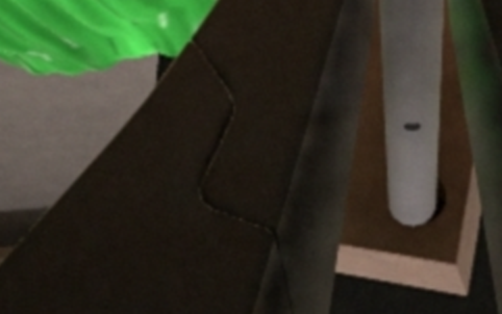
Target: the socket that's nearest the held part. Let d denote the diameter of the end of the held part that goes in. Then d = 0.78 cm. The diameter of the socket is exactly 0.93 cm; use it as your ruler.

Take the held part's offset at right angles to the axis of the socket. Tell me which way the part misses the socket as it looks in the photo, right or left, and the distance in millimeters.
Left, 2 millimeters

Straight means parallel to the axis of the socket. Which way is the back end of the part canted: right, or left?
It's canted right.

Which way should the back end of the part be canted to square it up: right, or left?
It should be canted left.

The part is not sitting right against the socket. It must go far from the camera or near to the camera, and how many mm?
Far from the camera, by 4 mm.
